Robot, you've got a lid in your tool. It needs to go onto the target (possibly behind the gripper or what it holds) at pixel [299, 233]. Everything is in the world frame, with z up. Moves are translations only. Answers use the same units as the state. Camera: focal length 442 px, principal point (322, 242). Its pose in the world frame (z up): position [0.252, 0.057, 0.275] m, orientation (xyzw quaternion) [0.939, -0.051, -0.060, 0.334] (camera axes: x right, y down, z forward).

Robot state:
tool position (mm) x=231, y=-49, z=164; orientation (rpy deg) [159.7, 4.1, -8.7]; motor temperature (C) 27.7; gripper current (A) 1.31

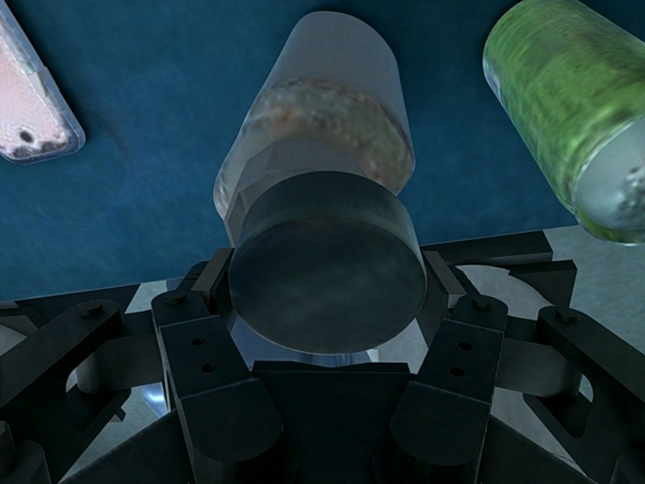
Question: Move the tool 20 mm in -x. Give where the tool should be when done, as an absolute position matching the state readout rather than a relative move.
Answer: x=211, y=-49, z=164
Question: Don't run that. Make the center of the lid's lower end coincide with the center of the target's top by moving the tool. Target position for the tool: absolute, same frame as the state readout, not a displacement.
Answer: x=220, y=-47, z=158
